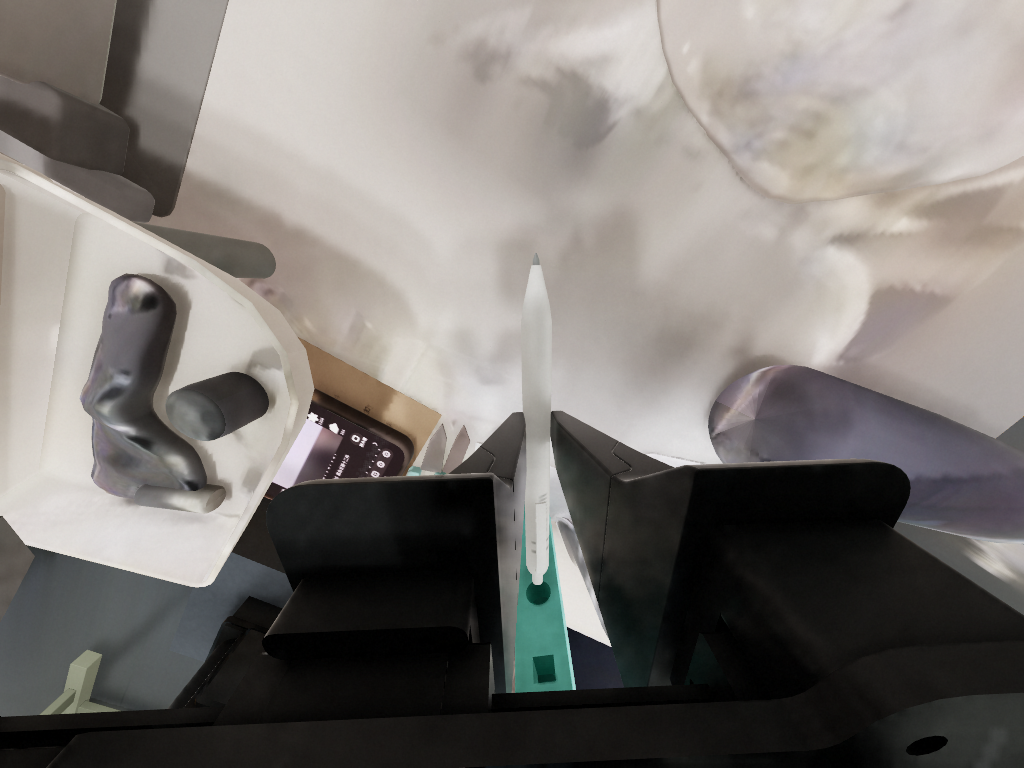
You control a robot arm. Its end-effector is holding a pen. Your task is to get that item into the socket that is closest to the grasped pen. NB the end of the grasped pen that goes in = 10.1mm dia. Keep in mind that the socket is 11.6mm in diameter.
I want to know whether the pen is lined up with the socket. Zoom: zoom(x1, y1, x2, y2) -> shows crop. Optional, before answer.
zoom(480, 500, 610, 630)
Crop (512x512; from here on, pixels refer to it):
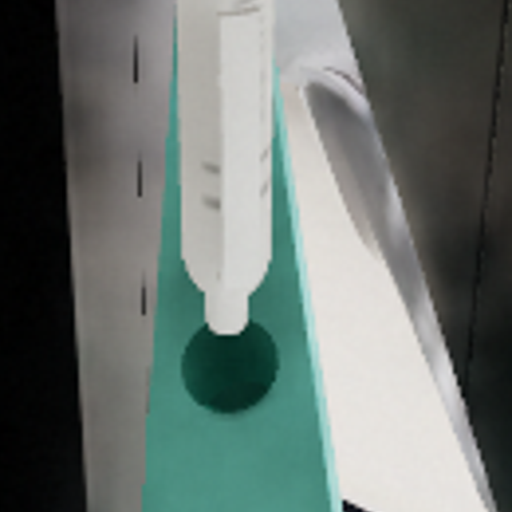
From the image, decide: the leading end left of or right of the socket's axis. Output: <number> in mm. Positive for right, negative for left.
0.8
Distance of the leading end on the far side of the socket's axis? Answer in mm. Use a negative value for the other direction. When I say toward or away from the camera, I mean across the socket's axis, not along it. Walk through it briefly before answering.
Leading end at (226, 319), socket at (229, 363)
Gap along the axis ≈ 4.7 mm
Pushed straight in, it lands at (233, 347)
Its miss has a component of 13.6 px away from the camera
Scale that way ≈ 8.08 px/mm
Offset = 13.6 / 8.08 = 1.7 mm
So: 1.7
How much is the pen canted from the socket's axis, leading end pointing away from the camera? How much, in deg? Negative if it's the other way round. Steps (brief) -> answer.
If it were straight, the pen would be seen about 39° from end-on
It's seen about 37° from end-on
Its tail end leans 39 - 37 = 2° toward the camera, so its leading end points away from the camera
So: 2
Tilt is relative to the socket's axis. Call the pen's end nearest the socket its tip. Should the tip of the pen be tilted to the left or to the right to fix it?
The tip should be tilted to the right.
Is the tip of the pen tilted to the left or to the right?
The tip is tilted to the left.
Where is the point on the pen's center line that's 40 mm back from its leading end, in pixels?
(224, 50)
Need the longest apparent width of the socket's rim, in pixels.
100 px
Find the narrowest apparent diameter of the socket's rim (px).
93 px
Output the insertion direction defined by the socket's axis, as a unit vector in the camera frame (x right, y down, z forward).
[0.20, 0.93, 0.31]
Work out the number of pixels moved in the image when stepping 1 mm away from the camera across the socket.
8.2
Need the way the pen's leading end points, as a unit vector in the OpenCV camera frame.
[0.03, 0.94, 0.34]
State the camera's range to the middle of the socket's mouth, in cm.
17.1 cm
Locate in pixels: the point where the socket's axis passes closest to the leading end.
(222, 334)
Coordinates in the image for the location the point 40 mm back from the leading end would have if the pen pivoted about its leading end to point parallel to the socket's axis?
(161, 50)
